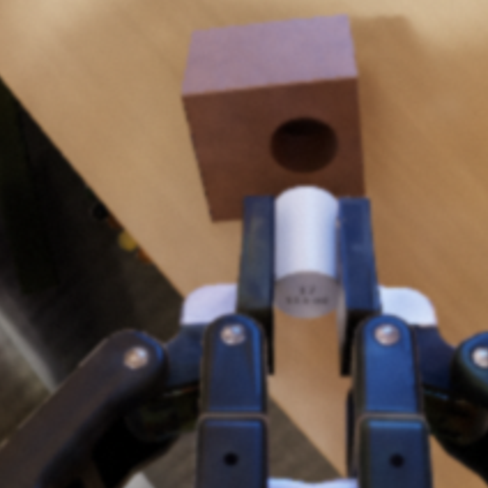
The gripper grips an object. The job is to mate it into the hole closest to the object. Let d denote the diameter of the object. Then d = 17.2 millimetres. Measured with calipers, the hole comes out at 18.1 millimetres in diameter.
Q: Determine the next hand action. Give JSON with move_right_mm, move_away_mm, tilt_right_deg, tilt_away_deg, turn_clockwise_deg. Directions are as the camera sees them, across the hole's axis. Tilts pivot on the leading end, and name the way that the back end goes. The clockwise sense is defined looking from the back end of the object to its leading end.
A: {"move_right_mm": 0.2, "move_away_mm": -6.0, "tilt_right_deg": 1, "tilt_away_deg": -1, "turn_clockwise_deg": 0}
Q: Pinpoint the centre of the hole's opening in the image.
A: [304, 146]
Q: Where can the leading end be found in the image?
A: [305, 212]
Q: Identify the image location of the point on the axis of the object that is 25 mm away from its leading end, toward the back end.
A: [306, 288]
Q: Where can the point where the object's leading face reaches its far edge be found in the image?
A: [306, 237]
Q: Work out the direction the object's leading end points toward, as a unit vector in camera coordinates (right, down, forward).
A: [0.01, -0.70, 0.71]
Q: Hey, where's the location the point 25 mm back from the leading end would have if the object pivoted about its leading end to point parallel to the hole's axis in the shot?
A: [308, 287]
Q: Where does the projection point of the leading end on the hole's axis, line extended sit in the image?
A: [306, 194]
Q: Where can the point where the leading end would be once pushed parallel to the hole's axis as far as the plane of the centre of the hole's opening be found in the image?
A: [303, 164]
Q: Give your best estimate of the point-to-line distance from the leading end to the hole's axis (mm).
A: 6 mm
